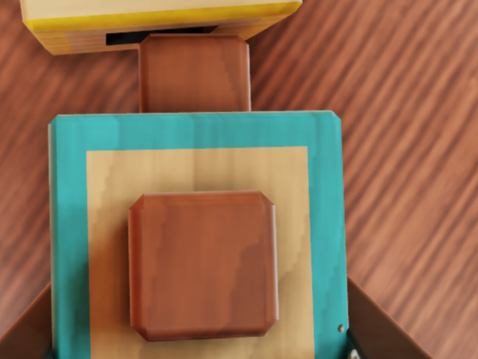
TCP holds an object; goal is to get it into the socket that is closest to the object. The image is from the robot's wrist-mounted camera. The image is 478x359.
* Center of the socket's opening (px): [159, 36]
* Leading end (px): [193, 44]
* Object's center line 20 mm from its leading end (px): [197, 198]
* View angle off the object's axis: 76 deg
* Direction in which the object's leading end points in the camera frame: [-0.03, -1.00, 0.04]
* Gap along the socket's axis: 1.7 mm
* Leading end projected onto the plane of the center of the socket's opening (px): [191, 31]
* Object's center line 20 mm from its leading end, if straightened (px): [209, 196]
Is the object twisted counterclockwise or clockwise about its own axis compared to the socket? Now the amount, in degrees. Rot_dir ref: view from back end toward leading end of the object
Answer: 6 deg counterclockwise
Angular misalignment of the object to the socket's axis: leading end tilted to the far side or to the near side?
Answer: Far side
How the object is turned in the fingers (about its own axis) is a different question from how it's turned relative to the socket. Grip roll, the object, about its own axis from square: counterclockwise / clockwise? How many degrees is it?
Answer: 1 deg clockwise
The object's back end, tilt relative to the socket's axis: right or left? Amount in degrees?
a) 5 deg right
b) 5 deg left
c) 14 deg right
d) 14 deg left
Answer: b
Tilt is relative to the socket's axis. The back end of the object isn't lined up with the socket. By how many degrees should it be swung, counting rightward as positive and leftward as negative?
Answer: +5°
